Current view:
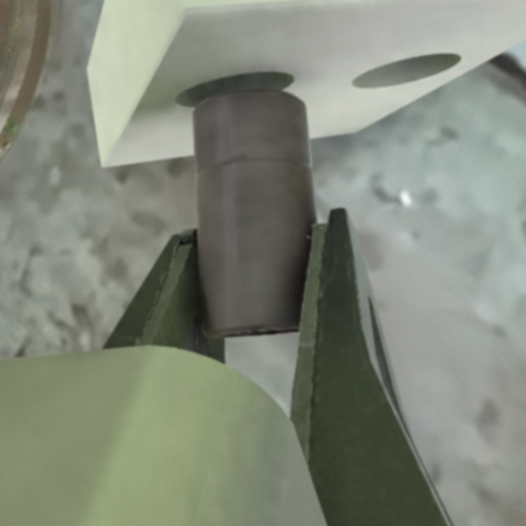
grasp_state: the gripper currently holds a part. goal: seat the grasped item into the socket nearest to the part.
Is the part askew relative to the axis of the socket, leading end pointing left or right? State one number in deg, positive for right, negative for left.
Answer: 7

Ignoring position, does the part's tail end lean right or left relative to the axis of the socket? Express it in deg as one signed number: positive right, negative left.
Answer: -7

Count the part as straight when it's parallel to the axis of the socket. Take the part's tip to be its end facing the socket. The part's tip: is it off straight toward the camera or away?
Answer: Away, by 8°.

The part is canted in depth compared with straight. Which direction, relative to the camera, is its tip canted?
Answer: Away from the camera

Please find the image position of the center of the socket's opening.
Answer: [235, 90]

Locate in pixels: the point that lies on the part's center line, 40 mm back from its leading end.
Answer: [264, 318]

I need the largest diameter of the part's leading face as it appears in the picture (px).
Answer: 114 px

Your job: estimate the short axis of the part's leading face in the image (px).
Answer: 38 px

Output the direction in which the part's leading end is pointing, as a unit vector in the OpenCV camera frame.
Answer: [-0.08, -0.94, 0.33]

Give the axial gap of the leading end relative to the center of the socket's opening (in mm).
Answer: 4 mm

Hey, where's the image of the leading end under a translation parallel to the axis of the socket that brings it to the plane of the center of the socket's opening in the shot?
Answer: [245, 85]

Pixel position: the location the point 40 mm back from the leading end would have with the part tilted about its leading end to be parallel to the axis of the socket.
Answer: [289, 315]

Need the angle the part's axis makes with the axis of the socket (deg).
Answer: 10 deg

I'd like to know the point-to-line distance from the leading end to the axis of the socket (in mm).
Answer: 3 mm
